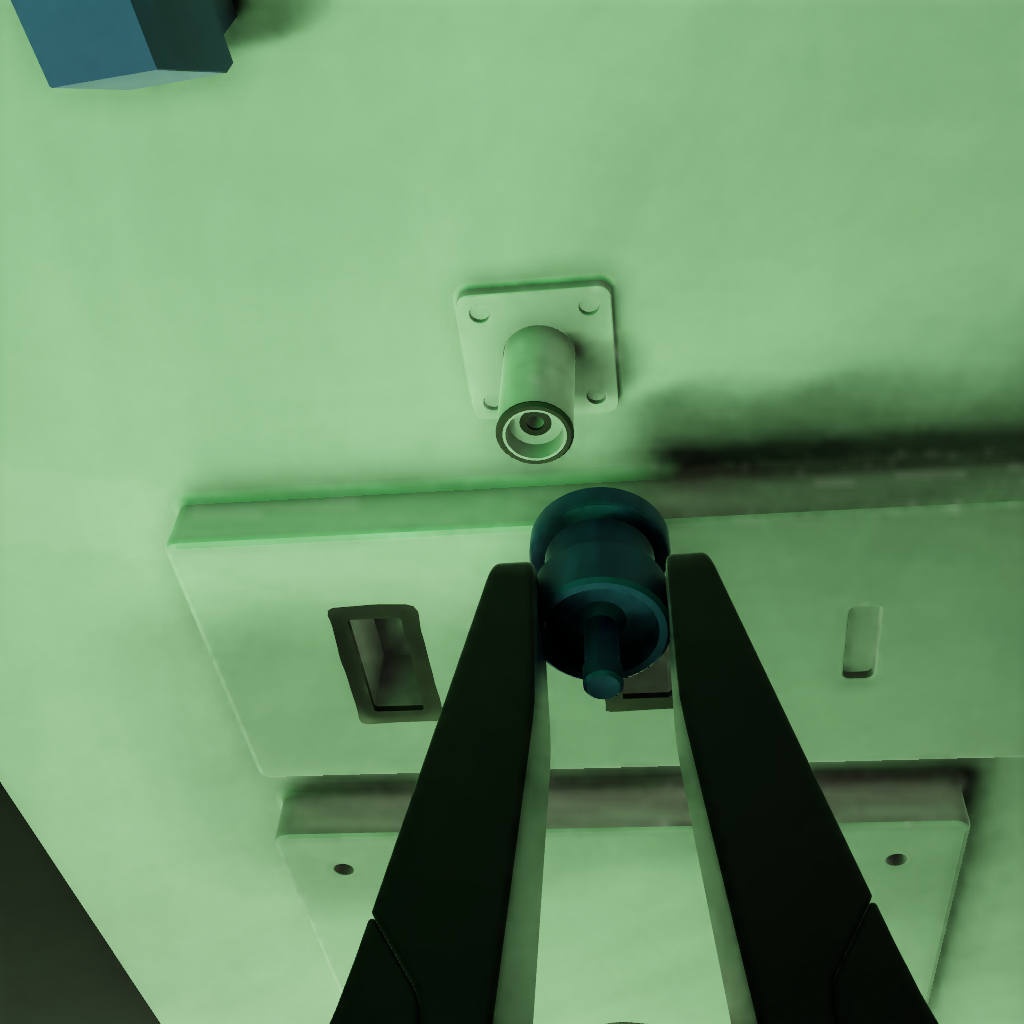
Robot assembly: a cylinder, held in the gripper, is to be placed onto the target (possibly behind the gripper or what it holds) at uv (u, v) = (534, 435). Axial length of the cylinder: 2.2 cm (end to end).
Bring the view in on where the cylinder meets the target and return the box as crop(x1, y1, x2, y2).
crop(320, 360, 780, 820)
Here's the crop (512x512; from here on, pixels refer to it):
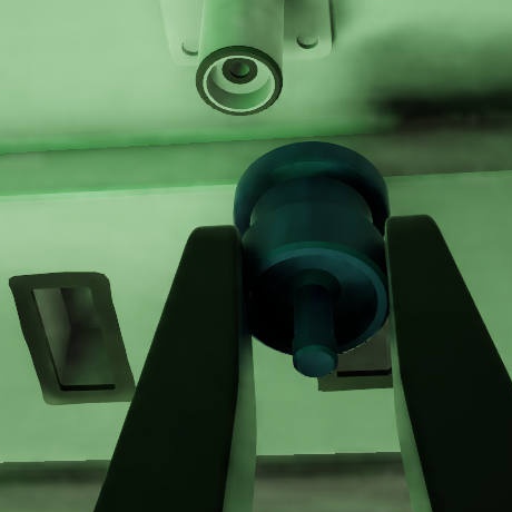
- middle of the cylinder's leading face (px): [311, 200]
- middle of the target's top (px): [238, 84]
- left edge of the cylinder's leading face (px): [233, 198]
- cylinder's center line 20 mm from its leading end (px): [314, 345]
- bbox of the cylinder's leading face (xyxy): [234, 137, 388, 258]
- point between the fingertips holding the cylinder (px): [298, 239]
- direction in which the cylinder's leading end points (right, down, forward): [0.05, -0.59, 0.81]
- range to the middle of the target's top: 12.8 cm
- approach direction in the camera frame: [0.05, -0.66, 0.75]
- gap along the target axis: 7.2 mm
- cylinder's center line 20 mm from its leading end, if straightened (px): [311, 361]
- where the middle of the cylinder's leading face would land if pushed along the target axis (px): [310, 150]
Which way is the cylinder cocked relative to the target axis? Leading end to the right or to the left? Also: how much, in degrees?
left, 0.4°
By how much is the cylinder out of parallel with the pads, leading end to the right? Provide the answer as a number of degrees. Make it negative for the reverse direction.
0.6
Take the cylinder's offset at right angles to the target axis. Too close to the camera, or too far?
Too far.
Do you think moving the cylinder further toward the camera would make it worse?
No
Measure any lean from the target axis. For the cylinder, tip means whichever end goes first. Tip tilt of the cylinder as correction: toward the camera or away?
As correction, the tip should be tilted 5.9° toward the camera.
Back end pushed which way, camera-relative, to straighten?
Away from the camera.
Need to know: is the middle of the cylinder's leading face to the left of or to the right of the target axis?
right
